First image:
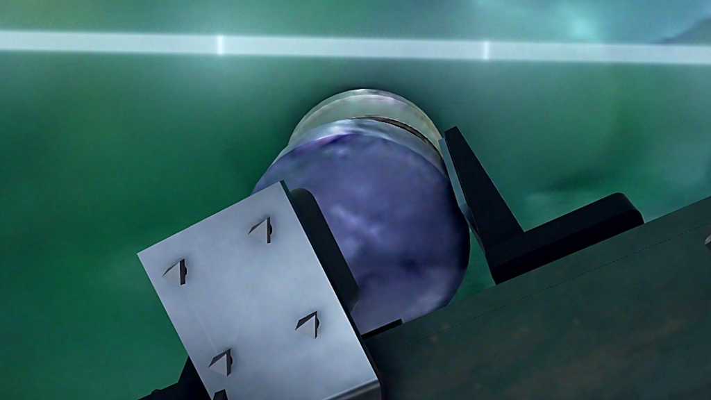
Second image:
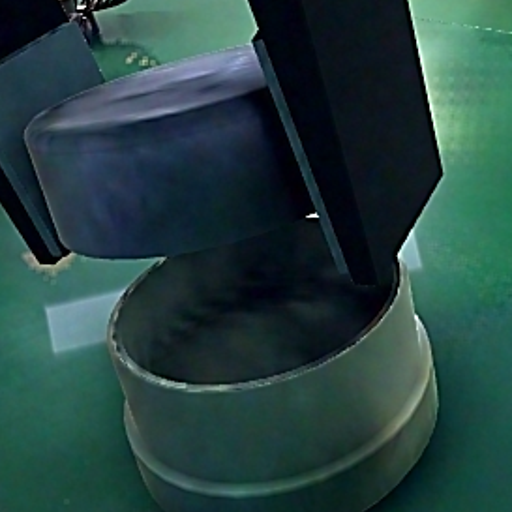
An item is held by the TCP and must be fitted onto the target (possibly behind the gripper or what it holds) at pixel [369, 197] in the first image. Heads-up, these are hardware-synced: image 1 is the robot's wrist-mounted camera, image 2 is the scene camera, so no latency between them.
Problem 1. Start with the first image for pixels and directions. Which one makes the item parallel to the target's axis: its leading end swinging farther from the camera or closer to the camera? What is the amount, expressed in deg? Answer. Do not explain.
closer, 2 deg
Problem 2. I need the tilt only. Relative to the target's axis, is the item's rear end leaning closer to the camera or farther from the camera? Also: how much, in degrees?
closer, 2 deg
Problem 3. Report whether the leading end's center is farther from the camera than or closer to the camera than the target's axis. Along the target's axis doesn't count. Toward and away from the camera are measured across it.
closer
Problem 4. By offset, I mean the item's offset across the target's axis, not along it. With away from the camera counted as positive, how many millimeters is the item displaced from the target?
-1.4 mm
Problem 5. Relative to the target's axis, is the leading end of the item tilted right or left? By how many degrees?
right, 6 deg
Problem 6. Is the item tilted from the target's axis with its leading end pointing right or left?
right
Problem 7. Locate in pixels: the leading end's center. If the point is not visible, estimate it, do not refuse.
(359, 220)
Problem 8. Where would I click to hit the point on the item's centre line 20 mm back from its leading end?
(353, 248)
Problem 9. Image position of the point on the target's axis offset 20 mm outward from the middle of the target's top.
(372, 221)
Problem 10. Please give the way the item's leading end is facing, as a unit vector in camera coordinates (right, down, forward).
[0.08, -0.34, 0.94]
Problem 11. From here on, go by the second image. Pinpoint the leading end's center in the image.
(226, 180)
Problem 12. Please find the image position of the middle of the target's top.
(257, 289)
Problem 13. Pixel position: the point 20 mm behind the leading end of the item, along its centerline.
(198, 77)
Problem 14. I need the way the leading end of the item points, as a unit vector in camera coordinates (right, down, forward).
[0.22, 0.94, 0.27]
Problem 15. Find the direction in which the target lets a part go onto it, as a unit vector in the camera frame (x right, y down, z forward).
[0.19, 0.91, 0.37]
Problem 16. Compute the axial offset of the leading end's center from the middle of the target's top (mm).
21.9 mm
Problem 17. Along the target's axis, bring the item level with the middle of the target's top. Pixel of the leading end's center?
(252, 279)
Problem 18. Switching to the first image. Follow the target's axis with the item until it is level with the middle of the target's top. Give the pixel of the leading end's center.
(357, 194)
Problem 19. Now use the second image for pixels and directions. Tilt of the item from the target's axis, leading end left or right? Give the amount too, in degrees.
right, 1 deg
